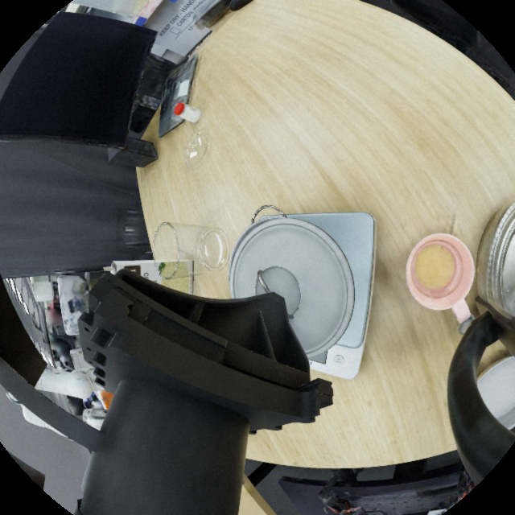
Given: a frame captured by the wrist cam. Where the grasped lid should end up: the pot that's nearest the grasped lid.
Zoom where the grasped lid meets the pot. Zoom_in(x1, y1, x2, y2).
zoom_in(190, 170, 460, 440)
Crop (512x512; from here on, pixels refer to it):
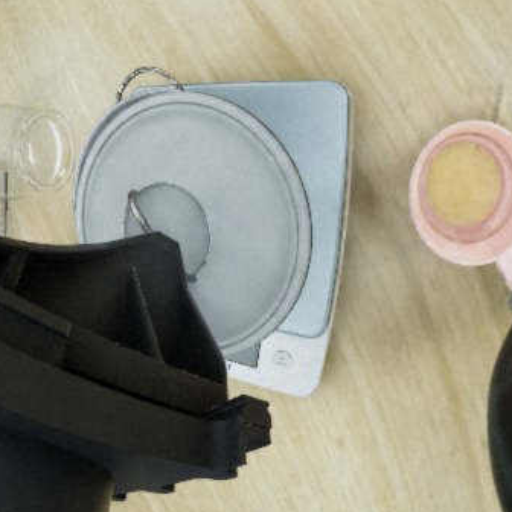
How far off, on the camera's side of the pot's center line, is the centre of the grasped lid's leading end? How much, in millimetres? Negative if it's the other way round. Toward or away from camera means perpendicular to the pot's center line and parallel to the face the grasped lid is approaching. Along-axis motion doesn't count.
+20.2
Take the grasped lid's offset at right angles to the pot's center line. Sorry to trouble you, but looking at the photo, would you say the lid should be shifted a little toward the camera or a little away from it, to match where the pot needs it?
away
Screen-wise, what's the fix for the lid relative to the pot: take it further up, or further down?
Take it further up on the screen.
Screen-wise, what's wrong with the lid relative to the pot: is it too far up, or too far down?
It's too far down on the screen.
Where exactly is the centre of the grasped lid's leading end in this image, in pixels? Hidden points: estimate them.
(178, 230)
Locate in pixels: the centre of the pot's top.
(155, 208)
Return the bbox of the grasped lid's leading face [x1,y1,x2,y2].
[81, 92, 312, 356]
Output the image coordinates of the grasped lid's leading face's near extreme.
(307, 195)
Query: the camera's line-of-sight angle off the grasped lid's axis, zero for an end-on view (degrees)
34°
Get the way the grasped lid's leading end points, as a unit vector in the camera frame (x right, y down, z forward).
[0.63, -0.04, 0.78]
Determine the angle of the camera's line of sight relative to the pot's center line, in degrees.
35°
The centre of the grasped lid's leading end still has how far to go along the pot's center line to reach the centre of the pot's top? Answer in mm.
16.4 mm
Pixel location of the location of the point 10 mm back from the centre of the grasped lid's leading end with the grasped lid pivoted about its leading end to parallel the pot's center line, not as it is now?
(165, 234)
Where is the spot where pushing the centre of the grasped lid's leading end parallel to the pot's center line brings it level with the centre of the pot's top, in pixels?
(196, 224)
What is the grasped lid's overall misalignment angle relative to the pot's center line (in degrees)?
1°
